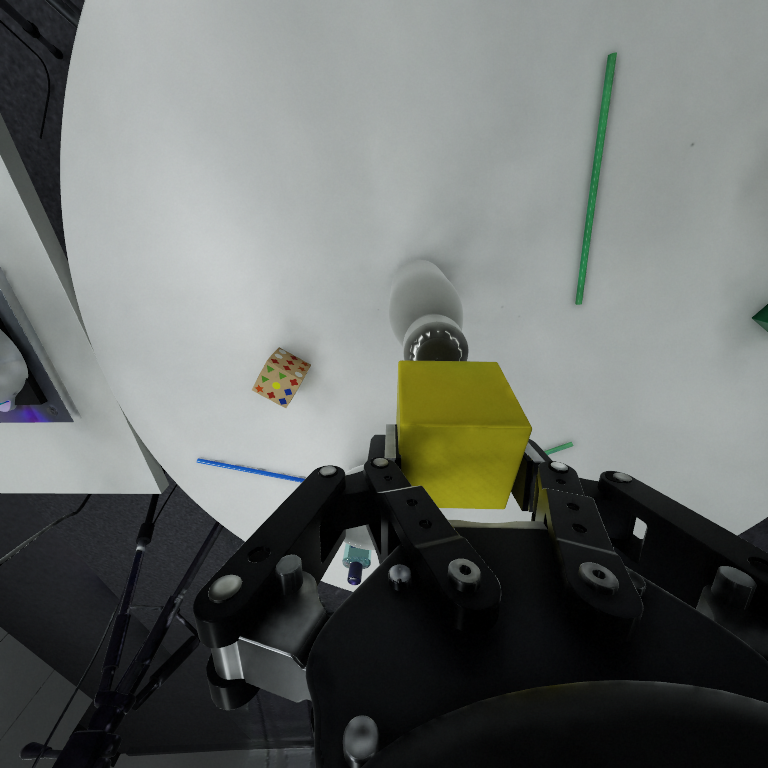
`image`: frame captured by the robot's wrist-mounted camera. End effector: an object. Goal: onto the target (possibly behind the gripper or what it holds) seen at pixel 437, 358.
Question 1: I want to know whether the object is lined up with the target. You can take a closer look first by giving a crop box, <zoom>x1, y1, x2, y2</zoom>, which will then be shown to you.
<zoom>380, 310, 580, 510</zoom>
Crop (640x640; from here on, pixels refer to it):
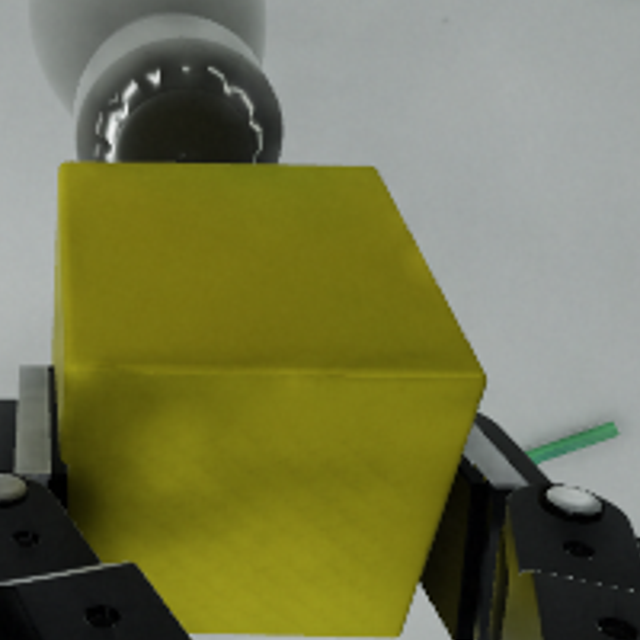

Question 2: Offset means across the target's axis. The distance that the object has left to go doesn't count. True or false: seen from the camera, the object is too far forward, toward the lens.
False

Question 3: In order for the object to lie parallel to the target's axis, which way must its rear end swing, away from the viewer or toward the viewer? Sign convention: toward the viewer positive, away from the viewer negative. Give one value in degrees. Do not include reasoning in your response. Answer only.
7

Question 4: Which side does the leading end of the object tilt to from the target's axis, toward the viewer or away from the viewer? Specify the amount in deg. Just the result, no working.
Toward, 7 degrees

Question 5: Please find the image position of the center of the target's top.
(182, 155)

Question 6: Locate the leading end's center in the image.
(201, 287)

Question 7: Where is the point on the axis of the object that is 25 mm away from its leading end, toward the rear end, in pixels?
(222, 387)

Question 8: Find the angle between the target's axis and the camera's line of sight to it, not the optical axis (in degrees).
23 degrees

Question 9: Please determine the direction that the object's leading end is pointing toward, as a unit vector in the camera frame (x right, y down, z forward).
[0.02, -0.55, 0.83]

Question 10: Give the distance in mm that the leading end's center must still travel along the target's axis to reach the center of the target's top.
42.2 mm

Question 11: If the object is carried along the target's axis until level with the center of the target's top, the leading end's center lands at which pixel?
(177, 186)
